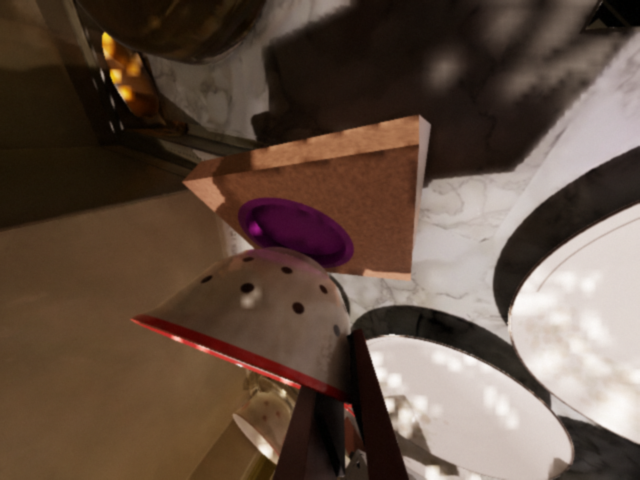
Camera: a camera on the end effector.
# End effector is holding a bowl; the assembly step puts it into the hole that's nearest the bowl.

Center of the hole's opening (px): [295, 240]
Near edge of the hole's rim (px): [304, 211]
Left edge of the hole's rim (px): [245, 222]
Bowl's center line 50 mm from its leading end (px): [259, 347]
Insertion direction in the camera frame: [0.26, -0.82, 0.51]
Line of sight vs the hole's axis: 62.1°
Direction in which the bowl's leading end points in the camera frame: [0.29, -0.74, 0.61]
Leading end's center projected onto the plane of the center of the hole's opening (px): [302, 246]
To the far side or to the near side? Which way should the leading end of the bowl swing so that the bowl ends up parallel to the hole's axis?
Near side
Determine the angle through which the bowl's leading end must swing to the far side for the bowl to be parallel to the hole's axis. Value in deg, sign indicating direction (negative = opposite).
-6.8
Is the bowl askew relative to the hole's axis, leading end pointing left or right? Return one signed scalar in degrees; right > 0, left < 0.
3.9
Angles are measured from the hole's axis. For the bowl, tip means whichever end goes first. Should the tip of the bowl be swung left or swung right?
It should be swung left.
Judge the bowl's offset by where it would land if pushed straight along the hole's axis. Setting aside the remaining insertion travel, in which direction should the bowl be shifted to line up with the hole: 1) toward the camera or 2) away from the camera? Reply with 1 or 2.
1
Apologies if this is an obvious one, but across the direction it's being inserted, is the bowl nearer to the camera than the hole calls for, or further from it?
further
